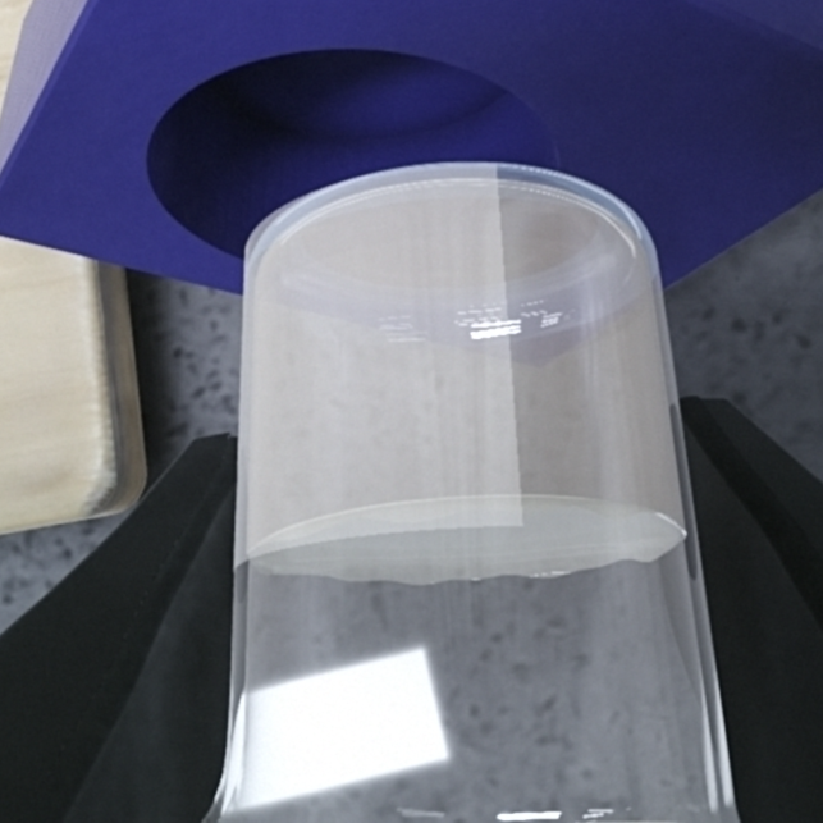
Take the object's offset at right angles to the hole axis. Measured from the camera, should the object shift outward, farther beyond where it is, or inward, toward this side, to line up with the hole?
Inward
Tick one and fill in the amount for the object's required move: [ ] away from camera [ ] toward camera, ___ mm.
Toward camera, 1.8 mm
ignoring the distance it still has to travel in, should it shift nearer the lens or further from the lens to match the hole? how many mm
nearer the lens, 1.8 mm
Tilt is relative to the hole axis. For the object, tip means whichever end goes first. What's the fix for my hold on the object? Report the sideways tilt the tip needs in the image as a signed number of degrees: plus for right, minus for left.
2°
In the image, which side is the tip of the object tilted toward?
Left
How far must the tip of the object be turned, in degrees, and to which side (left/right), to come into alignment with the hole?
2 degrees, right
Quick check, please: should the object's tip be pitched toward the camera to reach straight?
No
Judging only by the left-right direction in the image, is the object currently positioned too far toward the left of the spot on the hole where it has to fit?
No
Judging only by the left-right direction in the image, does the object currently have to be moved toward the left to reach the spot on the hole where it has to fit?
Yes
